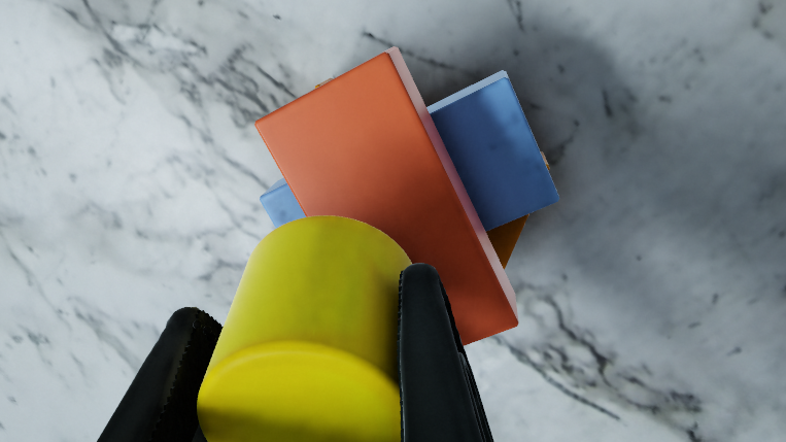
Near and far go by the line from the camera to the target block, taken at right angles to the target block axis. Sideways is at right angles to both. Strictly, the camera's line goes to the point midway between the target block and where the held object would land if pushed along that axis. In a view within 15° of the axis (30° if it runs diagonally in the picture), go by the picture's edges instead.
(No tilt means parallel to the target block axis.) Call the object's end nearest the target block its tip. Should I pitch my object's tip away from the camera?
Yes.

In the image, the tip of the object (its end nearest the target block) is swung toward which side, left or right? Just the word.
left

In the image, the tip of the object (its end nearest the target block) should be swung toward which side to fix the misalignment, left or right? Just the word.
right

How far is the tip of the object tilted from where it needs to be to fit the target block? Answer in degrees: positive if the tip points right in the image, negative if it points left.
-10°

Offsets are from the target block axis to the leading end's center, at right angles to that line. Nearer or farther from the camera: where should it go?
nearer

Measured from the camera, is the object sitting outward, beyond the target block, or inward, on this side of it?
Outward

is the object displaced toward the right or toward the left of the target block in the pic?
toward the left

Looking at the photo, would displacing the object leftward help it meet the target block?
No

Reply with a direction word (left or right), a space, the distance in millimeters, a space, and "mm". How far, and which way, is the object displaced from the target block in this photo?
left 5.3 mm
